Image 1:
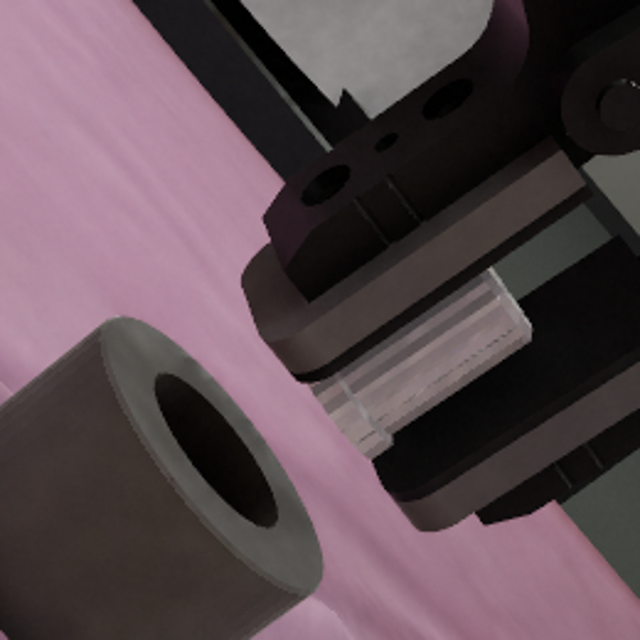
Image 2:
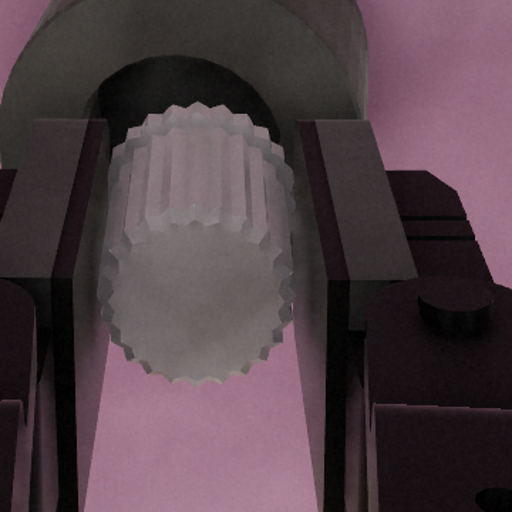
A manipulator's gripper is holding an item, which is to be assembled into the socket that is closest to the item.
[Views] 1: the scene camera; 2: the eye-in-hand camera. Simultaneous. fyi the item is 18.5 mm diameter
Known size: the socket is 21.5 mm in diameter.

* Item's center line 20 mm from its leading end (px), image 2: (196, 284)
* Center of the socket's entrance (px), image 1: (216, 449)
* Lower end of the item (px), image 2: (198, 193)
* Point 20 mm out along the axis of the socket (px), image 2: (152, 243)
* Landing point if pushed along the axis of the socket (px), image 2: (212, 136)
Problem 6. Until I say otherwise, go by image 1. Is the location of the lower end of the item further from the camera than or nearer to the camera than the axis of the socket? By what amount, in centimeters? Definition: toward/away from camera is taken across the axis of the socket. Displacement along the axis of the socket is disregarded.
Further, 0.34 cm
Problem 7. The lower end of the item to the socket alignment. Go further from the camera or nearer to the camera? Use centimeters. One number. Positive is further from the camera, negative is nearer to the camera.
-0.34
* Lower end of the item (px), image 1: (323, 391)
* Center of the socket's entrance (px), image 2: (178, 151)
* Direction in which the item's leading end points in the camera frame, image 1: [-0.80, 0.57, 0.16]
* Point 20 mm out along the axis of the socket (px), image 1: (352, 344)
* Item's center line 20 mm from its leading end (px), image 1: (470, 291)
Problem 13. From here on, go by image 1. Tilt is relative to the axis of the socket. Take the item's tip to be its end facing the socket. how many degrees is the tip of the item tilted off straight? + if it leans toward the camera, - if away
+6°
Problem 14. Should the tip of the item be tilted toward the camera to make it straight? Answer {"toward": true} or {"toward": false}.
{"toward": false}
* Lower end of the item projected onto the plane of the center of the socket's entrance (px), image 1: (235, 459)
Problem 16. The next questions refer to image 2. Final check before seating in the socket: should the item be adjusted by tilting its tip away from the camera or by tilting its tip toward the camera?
It should be adjusted by tilting its tip 5° toward the camera.
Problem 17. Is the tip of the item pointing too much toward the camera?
No
